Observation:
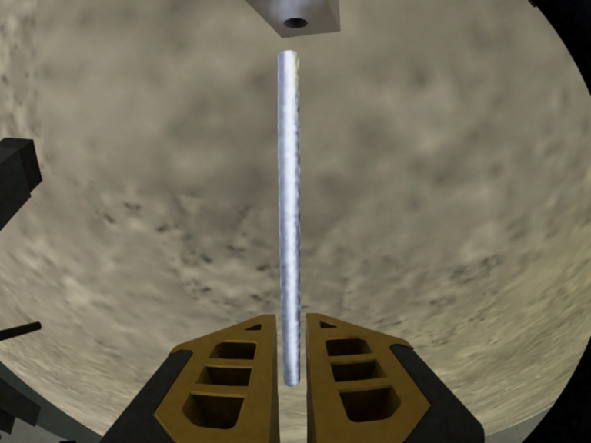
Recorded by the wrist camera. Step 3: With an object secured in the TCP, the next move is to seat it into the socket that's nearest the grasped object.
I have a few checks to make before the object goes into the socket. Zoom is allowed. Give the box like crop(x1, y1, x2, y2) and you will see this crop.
crop(180, 0, 360, 180)
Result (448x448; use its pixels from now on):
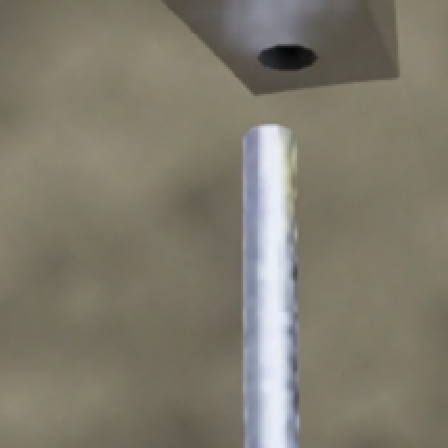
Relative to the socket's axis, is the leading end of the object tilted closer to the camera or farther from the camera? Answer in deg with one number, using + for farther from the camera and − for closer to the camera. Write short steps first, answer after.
If it were straight, the object would be seen about 68° from end-on
It's seen about 69° from end-on
Its rear end leans 69 - 68 = 1° farther from the camera, so its leading end points closer to the camera
Final answer: -1
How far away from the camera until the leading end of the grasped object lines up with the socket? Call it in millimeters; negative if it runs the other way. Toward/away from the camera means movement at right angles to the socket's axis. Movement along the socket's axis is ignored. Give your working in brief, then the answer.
Leading end at [269, 132], socket at [287, 57]
Gap along the axis ≈ 8.4 mm
Pushed straight in, it lands at [269, 72]
Its miss has a component of 14.2 px farther from the camera
Scale that way ≈ 3.61 px/mm
Offset = 14.2 / 3.61 = 3.9 mm
Final answer: -3.9
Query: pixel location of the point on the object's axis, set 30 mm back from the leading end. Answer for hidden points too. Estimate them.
[271, 378]
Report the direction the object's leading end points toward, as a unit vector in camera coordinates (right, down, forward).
[-0.01, -0.98, -0.20]
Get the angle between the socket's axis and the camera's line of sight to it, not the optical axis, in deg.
62 degrees
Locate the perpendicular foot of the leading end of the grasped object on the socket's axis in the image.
[288, 120]
